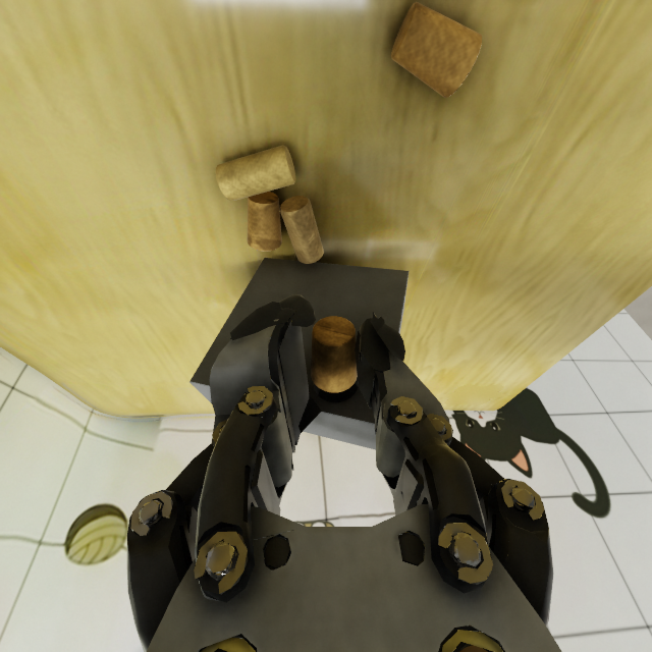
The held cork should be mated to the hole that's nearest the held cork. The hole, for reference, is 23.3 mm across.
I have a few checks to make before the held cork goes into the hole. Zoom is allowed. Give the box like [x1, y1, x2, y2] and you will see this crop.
[270, 300, 410, 440]
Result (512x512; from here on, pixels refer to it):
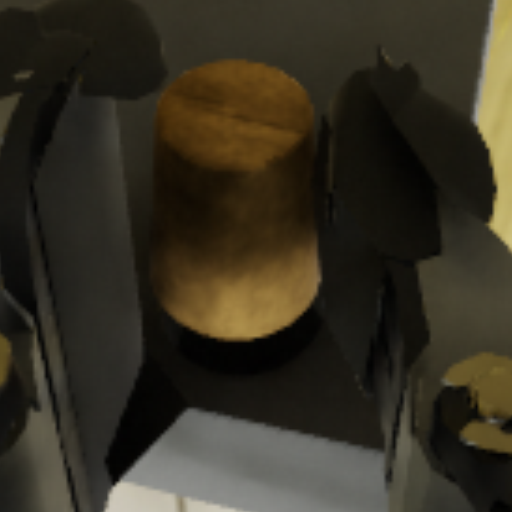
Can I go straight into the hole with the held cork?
Not yet. Tilt the held cork's tail end 6 deg left and 5 deg closer to the camera, pivoting on its leading end. Then slide it straight in.
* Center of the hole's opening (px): (242,296)
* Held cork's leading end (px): (235,268)
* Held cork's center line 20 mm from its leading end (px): (234,170)
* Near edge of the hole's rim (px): (258,374)
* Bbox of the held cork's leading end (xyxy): [149, 202, 320, 342]
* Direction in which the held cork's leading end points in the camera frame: [0.02, 0.70, 0.71]
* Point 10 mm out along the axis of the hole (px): (235,260)
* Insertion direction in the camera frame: [0.12, 0.61, 0.78]
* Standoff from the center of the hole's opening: 7.9 mm
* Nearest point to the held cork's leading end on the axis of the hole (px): (236,268)
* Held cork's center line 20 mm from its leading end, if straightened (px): (218,186)
